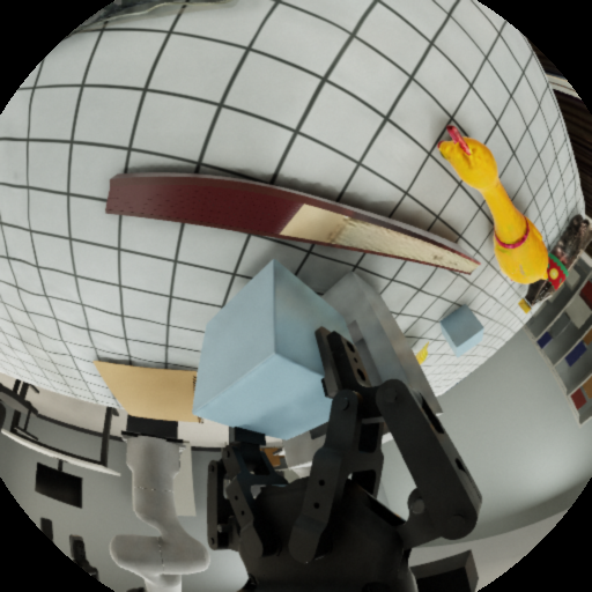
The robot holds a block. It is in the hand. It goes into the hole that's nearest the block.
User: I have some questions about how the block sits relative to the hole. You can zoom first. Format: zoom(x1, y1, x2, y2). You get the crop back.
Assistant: zoom(170, 220, 490, 540)
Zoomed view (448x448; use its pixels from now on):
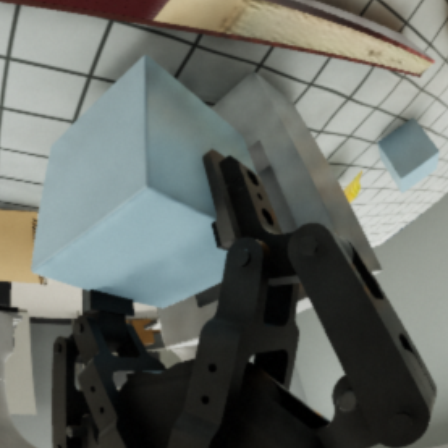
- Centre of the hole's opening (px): x=230, y=226
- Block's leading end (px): x=205, y=222
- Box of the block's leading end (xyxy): [152, 135, 286, 309]
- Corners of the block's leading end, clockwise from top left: x=152, y=201, x=242, y=135, x=286, y=250, x=163, y=309
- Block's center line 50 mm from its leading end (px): x=126, y=182
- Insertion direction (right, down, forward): [0.73, 0.39, 0.57]
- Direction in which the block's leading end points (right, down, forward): [0.69, 0.52, 0.50]
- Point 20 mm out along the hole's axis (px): x=205, y=220
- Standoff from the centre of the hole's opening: 19.6 mm
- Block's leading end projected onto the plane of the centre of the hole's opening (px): x=229, y=227
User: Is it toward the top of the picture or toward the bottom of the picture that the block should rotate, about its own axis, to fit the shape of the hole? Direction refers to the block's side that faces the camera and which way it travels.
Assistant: Down
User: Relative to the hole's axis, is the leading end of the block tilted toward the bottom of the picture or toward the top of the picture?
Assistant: Down
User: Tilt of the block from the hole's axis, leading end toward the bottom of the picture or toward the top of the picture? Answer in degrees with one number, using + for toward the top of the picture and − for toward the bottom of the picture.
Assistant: -9
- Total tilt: 9 degrees
